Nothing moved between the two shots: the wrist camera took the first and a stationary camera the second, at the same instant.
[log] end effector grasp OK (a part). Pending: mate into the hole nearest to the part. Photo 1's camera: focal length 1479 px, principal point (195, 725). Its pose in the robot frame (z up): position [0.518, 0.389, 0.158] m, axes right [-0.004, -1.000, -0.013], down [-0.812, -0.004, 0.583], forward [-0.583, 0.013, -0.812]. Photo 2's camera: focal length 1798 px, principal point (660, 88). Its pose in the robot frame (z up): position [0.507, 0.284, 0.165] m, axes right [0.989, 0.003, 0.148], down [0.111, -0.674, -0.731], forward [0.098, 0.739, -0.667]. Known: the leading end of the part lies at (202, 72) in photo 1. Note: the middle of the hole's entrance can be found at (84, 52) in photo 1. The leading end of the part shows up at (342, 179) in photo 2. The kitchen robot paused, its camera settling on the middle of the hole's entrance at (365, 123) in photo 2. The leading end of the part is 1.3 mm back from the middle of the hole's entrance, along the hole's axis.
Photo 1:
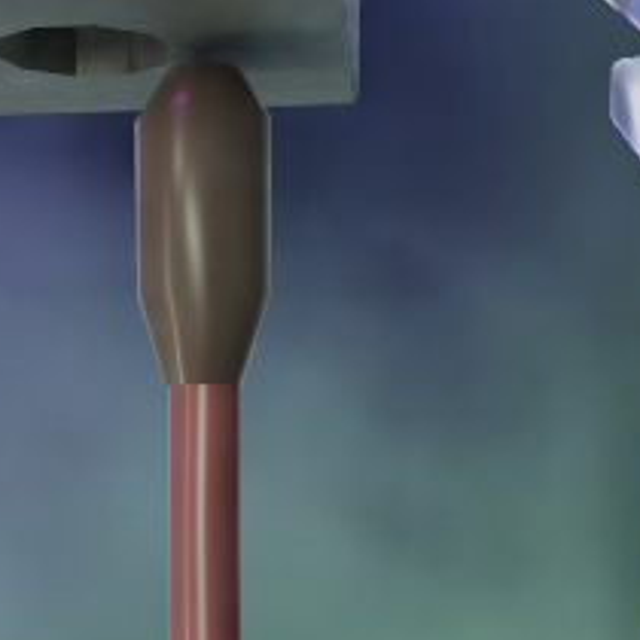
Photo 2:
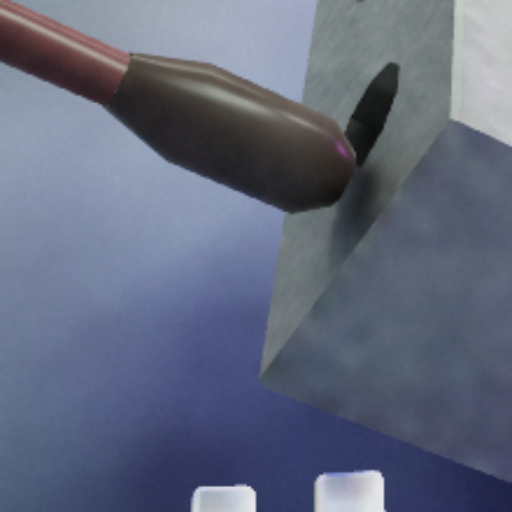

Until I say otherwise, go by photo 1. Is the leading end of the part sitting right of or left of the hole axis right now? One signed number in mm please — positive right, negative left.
7.7
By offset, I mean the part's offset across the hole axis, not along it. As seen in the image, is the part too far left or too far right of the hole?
Too far right
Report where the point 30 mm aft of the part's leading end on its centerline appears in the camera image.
(204, 536)
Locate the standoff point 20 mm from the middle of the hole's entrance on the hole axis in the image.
(87, 367)
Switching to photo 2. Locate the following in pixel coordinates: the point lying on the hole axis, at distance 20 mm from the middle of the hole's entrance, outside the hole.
(151, 25)
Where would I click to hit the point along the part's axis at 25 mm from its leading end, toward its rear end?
(57, 54)
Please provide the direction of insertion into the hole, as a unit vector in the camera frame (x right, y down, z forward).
[0.83, 0.42, 0.38]
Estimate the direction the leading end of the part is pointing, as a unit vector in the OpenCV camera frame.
[0.83, 0.41, 0.38]
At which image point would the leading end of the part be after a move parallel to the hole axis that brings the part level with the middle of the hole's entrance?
(355, 185)
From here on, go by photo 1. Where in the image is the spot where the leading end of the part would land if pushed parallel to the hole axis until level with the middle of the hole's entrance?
(202, 51)
